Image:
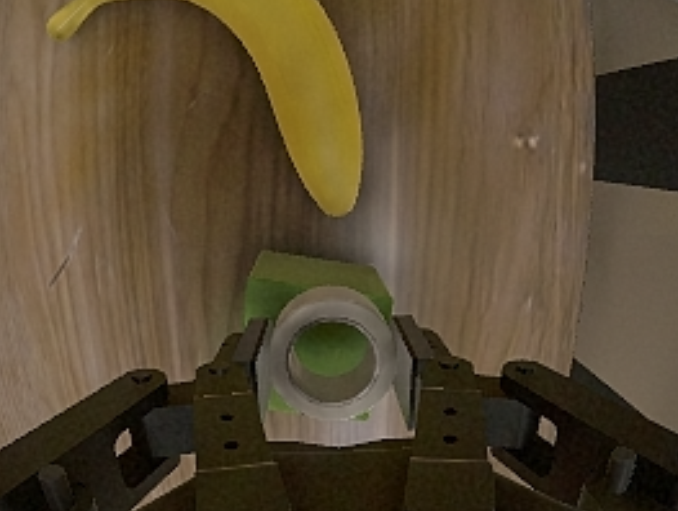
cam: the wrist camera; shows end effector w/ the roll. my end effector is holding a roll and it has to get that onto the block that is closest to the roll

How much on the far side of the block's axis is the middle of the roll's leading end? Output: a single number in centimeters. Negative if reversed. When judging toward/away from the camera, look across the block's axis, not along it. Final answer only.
-1.09
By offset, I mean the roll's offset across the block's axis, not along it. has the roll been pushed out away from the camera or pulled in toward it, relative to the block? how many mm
pulled in toward the camera, 10.9 mm
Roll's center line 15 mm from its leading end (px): (331, 354)
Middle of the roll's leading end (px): (330, 340)
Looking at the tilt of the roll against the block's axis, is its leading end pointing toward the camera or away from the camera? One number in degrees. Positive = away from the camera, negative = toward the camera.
+6
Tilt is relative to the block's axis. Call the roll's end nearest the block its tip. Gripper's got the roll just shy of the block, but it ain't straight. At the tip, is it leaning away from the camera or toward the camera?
Away
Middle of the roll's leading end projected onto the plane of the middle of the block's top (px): (329, 328)
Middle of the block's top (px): (311, 356)
